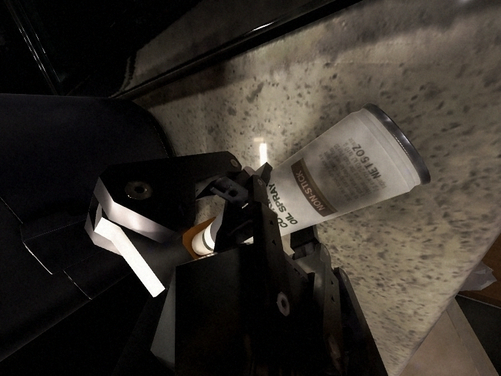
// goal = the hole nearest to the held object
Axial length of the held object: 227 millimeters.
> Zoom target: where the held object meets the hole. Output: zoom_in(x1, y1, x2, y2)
zoom_in(160, 180, 260, 280)
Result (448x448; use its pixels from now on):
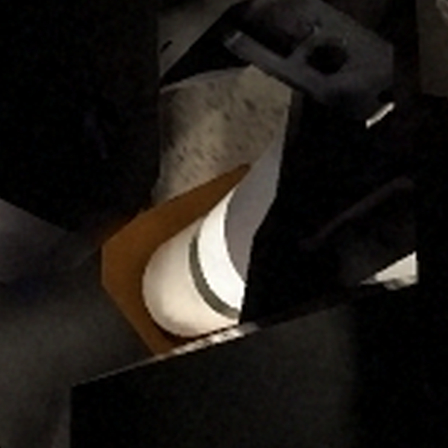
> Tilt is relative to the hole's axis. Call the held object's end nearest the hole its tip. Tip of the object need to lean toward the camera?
No
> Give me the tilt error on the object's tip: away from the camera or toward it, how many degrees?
Toward the camera, 3°
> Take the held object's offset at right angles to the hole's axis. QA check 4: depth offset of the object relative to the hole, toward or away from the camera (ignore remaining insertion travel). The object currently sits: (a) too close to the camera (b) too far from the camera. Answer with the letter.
a
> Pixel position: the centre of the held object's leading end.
(185, 286)
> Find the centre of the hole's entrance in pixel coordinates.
(200, 288)
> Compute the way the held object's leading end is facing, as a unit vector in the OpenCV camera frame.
[-0.66, 0.47, 0.59]
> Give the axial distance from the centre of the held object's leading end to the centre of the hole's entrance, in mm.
2.2
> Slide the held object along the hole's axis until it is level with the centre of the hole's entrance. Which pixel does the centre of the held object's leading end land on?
(182, 287)
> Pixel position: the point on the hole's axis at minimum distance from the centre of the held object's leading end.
(203, 287)
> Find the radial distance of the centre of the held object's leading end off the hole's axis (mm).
6.0
